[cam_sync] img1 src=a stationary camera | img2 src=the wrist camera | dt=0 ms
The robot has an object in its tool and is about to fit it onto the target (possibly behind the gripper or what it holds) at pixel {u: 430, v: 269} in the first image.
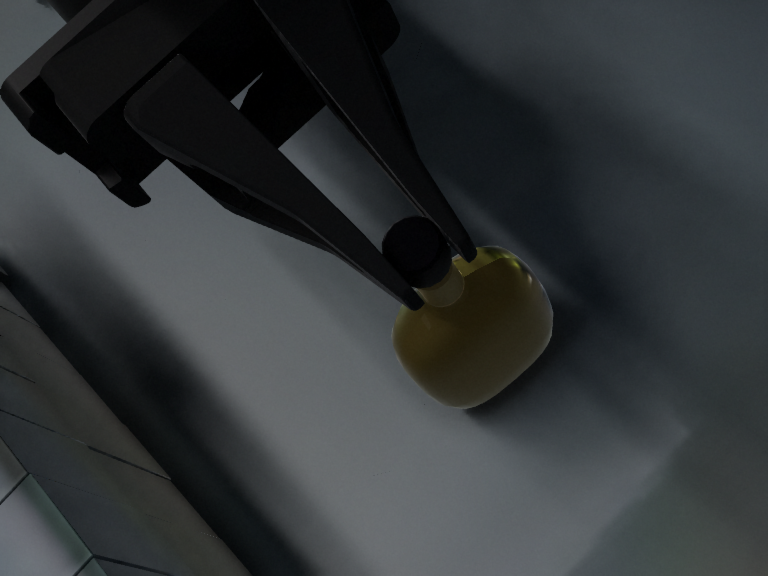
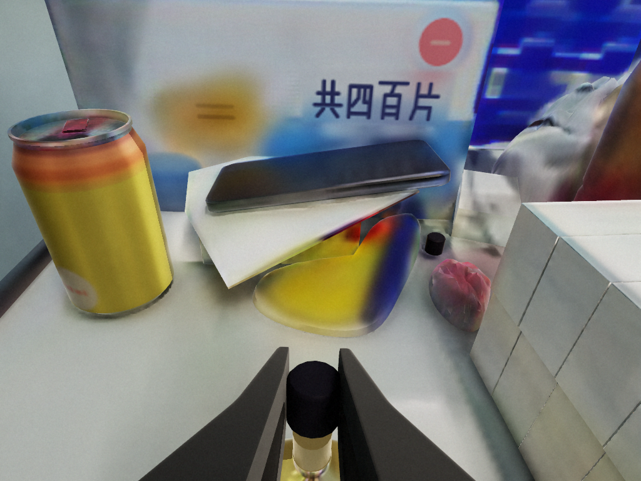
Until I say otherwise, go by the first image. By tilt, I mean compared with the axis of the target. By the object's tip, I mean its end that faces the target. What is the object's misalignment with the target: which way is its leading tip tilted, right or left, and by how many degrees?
Left, 6 degrees
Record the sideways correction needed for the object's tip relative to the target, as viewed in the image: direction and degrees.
Right, 6°
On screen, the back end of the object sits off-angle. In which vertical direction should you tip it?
Up
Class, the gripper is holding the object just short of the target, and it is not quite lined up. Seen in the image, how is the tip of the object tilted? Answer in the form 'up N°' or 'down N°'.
up 8°
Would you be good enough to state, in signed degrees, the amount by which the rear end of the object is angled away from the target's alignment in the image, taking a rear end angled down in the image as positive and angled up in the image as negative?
+8°
